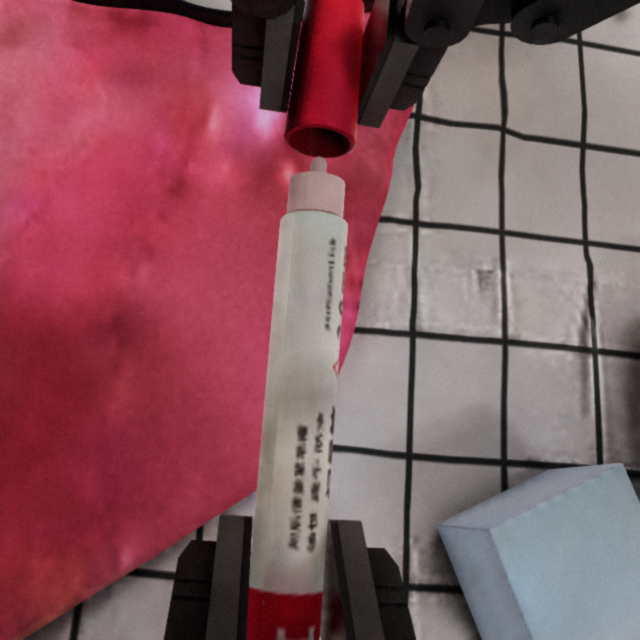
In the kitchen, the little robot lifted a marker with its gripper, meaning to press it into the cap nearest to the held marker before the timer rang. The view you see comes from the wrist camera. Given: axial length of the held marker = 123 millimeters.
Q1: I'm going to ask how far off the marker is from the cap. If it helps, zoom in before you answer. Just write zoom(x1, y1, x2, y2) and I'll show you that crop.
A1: zoom(170, 110, 450, 390)
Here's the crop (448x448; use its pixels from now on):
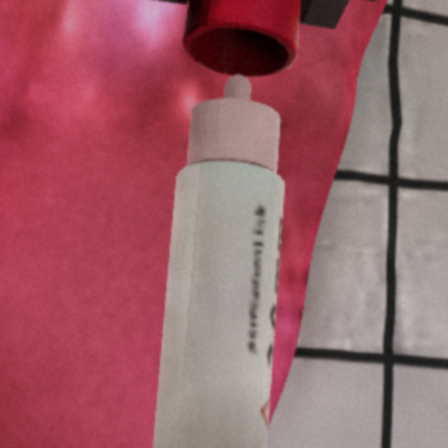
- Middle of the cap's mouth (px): (239, 52)
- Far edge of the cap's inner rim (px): (237, 74)
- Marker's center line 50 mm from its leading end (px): (211, 427)
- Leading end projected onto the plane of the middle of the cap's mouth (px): (241, 52)
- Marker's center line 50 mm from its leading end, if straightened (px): (200, 424)

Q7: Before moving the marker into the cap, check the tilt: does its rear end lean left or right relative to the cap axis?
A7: Right

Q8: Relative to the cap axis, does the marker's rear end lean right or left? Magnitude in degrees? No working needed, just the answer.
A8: Right, 2 deg

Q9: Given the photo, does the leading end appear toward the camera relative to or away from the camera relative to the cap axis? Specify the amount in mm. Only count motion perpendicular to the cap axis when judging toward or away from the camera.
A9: Toward, 0.1 mm

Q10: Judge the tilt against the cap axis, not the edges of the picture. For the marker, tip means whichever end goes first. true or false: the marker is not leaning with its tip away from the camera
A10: true

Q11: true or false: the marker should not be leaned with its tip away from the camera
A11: false
